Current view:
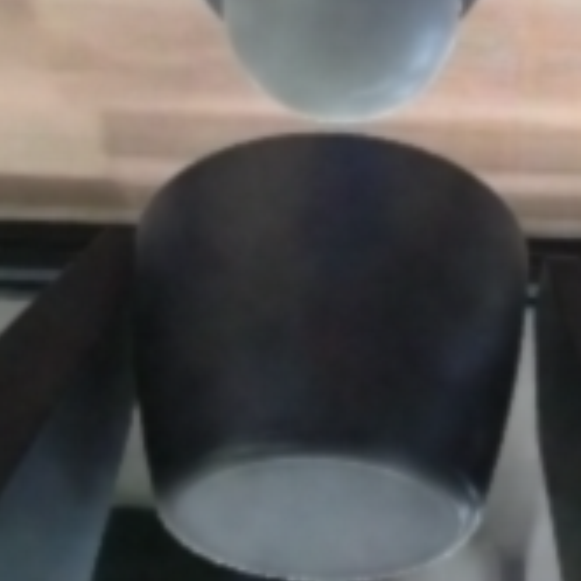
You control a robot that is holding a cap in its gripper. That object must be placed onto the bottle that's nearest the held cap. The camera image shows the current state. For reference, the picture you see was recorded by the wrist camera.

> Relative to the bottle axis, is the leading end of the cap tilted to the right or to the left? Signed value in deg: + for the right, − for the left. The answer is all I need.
+1

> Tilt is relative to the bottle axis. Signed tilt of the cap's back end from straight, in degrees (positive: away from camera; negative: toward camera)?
-3°

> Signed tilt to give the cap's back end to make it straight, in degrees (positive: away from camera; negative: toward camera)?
+3°
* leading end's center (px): (331, 268)
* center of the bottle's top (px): (338, 88)
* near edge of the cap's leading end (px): (338, 130)
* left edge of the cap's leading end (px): (136, 258)
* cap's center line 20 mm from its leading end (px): (322, 422)
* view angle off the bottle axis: 45°
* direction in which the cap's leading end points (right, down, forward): [0.03, -0.76, 0.65]
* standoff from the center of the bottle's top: 29.1 mm
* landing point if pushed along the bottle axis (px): (340, 89)
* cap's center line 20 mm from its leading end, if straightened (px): (324, 426)
